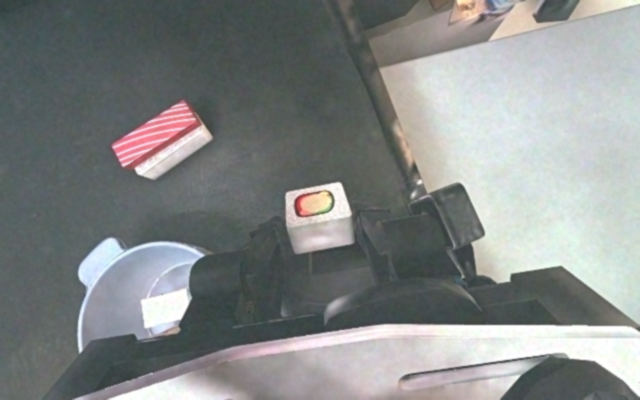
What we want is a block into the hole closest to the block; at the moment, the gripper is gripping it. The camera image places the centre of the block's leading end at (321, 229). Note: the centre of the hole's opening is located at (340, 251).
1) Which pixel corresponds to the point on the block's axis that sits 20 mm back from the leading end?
(316, 204)

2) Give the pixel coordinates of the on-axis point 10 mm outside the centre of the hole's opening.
(338, 238)

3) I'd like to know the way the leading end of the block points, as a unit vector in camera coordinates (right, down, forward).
[0.16, 0.81, 0.57]

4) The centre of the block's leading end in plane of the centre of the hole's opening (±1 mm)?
No

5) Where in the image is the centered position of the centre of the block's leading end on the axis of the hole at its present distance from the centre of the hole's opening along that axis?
(337, 230)

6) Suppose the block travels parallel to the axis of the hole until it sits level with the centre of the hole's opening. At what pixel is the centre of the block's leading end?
(325, 249)

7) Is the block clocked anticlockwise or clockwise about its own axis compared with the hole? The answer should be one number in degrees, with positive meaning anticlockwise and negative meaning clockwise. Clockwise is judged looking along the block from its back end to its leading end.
2

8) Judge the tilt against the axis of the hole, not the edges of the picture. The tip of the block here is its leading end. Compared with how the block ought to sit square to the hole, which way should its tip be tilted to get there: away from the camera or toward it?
Toward it

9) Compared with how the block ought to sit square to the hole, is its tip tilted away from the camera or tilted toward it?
Away from the camera

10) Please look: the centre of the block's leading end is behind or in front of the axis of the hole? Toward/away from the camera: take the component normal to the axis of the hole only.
Behind

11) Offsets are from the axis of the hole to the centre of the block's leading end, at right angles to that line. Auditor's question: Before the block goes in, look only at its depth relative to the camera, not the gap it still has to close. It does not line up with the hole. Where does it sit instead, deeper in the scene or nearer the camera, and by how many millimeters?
Deeper in the scene, 5.3 mm

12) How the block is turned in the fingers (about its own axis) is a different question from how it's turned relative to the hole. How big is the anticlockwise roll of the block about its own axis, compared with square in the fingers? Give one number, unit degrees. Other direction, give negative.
3

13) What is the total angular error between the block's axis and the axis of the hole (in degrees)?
14 deg
